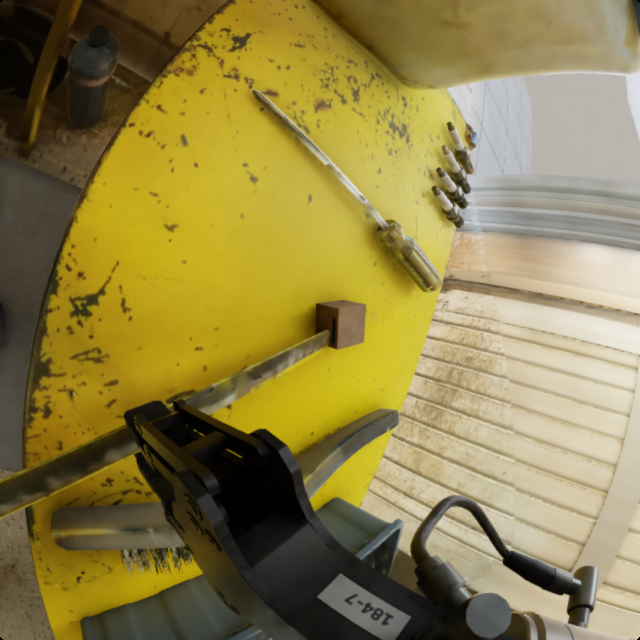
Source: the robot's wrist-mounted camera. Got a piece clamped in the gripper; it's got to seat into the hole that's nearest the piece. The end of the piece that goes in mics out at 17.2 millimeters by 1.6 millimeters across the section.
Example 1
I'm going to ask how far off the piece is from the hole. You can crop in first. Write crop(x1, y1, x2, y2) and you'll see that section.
crop(220, 260, 350, 390)
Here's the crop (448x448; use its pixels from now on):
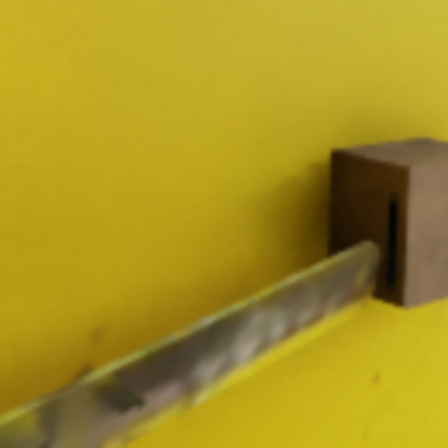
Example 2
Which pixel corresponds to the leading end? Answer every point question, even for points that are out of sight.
(375, 270)
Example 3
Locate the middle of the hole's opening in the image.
(392, 242)
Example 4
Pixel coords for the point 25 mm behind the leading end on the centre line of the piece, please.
(309, 304)
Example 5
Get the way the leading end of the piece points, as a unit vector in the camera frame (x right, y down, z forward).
[0.55, -0.23, 0.80]
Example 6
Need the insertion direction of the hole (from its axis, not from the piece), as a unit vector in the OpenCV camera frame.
[0.75, -0.14, 0.65]
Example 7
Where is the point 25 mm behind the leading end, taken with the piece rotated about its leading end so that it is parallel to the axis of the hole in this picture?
(286, 291)
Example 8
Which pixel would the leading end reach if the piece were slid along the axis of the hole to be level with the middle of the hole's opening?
(382, 268)
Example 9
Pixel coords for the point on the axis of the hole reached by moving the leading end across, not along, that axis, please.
(385, 244)
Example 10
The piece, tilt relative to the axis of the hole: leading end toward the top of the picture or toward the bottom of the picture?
Up
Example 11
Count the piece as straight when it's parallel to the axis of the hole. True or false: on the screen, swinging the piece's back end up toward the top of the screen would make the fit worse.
False
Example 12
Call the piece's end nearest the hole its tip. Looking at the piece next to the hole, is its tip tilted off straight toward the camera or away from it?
Its tip is tilted off away from the camera.
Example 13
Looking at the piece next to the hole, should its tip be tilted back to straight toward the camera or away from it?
Its tip should be tilted back toward the camera.
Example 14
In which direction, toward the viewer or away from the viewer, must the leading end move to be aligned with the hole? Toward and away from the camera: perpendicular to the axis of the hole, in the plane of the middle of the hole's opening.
Toward
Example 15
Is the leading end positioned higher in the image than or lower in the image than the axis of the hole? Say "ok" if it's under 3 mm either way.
Lower
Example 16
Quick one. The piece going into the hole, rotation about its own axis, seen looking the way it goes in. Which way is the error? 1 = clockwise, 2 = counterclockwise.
1
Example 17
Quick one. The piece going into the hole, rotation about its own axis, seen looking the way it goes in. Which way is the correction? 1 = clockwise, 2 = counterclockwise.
2
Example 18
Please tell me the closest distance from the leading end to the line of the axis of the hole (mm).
7.1
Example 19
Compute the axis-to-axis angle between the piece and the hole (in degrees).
15
